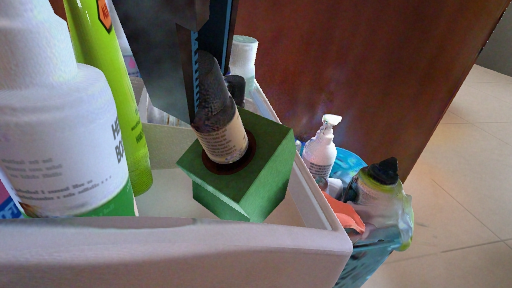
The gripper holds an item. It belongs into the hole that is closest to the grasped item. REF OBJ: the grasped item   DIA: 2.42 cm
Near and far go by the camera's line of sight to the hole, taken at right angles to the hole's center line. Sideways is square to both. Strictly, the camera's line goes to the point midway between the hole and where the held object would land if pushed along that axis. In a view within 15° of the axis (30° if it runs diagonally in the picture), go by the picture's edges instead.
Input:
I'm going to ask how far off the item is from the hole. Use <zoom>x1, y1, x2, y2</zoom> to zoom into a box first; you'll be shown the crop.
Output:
<zoom>140, 60, 300, 220</zoom>
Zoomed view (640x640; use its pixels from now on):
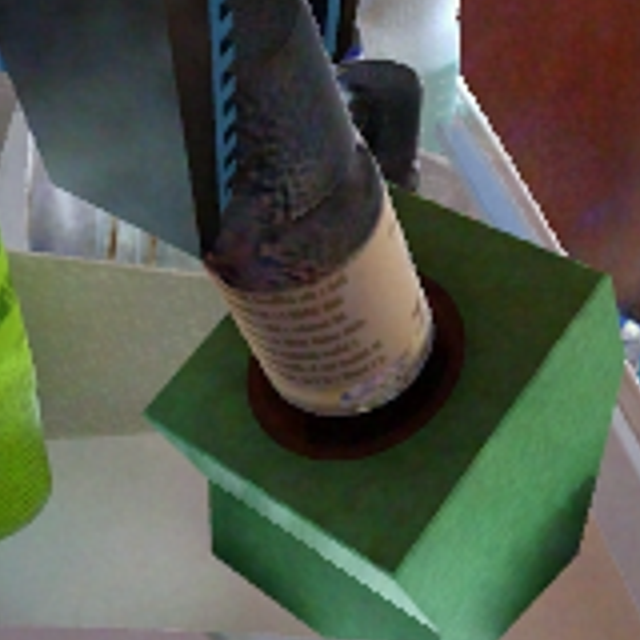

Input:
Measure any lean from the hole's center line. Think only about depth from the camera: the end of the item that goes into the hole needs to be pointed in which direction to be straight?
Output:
Toward the camera

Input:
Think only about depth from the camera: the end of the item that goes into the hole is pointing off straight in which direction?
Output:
Away from the camera

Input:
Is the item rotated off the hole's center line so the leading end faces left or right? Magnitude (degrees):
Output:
Left, 3.7 deg

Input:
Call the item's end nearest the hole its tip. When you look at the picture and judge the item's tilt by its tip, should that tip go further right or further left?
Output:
The tip should go further right.
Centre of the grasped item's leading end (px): [350, 344]
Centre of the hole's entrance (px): [354, 356]
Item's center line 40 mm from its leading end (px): [261, 154]
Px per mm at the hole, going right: 7.0
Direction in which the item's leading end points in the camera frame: [0.15, 0.53, 0.84]
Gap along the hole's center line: 3 mm
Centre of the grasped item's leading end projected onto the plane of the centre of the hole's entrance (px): [357, 355]
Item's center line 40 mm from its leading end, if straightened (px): [233, 154]
